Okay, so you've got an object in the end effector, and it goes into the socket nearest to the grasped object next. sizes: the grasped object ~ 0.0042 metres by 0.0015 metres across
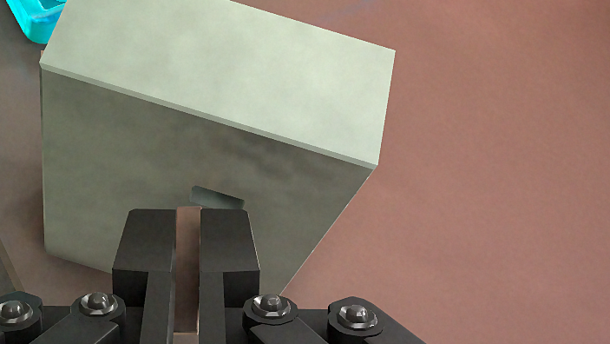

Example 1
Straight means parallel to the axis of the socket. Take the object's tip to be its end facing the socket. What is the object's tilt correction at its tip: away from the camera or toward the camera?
The tip needs 3° toward the camera.
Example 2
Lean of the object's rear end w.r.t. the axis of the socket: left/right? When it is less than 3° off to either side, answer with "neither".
right
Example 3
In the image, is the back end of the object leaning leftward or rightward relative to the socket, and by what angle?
Rightward, 12°
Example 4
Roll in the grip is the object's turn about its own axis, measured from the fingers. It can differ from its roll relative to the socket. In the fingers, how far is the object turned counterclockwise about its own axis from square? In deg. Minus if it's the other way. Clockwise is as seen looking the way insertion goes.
5
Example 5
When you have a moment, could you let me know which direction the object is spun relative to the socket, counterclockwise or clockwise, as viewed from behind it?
Counterclockwise
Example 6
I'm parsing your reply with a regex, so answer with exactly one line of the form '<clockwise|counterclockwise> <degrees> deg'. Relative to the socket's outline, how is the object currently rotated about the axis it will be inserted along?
counterclockwise 13 deg
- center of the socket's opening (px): (216, 200)
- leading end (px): (189, 208)
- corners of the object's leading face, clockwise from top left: (177, 206), (202, 206), (202, 210), (177, 210)
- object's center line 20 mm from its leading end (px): (184, 323)
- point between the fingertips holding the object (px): (188, 244)
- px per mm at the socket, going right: 5.9
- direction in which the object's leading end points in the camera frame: [0.04, -0.81, 0.58]
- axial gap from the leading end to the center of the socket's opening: 2.5 mm
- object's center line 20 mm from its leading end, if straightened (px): (157, 321)
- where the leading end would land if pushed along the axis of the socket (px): (193, 195)
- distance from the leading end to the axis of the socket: 4.0 mm
